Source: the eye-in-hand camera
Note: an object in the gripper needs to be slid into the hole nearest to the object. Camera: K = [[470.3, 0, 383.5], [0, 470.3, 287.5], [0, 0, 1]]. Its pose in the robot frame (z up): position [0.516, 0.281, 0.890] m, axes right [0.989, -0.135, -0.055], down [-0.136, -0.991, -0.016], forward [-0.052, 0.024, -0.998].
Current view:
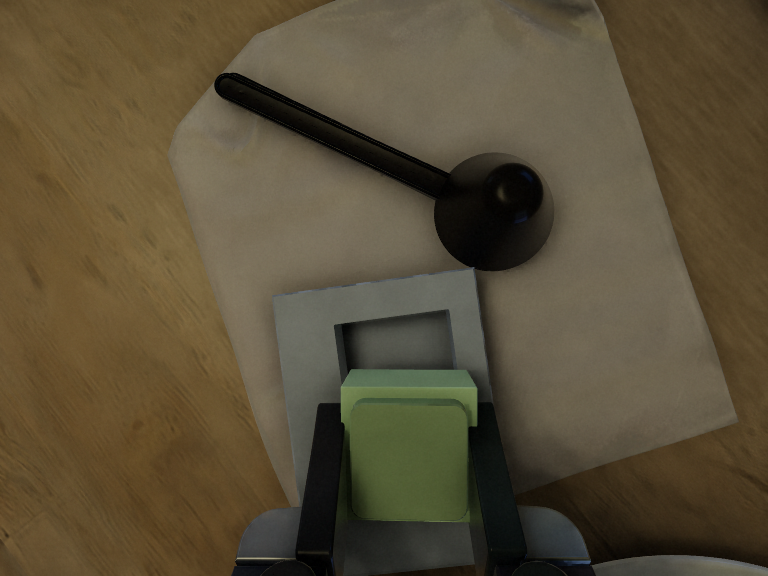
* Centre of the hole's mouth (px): (398, 375)
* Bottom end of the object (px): (408, 427)
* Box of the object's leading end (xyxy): [350, 368, 467, 485]
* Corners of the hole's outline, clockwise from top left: (333, 324), (449, 309), (465, 426), (349, 440)
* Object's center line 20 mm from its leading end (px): (408, 455)
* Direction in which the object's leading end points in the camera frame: [0.05, -0.03, 1.00]
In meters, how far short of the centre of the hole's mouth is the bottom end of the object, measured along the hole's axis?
Hard to tell when looking along the axis: roughly 0.0000 to 0.0100 m. A side view would help.
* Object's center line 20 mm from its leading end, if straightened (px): (408, 451)
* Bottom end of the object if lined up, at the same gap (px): (398, 377)
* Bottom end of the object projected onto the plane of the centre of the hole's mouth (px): (408, 422)
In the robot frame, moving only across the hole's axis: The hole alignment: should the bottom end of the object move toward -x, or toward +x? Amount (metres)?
-x, 0.0009 m
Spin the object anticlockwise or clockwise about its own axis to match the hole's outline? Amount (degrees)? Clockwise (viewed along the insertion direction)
Anticlockwise, 7.7°
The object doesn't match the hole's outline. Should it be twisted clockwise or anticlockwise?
anticlockwise
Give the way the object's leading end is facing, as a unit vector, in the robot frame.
[0.00, 0.05, -1.00]
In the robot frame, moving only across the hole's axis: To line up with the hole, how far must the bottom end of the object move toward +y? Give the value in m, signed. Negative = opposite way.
0.0137
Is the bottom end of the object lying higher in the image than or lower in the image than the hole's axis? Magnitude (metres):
Lower, 0.0135 m
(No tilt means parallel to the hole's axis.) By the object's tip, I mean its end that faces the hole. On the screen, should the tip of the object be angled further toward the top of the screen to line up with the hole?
No
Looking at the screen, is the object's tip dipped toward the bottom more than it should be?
No
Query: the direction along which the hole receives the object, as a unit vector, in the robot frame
[0.00, 0.00, -1.00]
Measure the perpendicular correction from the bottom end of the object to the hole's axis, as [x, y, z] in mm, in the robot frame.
[-0.9, 13.7, 0.0]
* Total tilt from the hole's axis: 2.9°
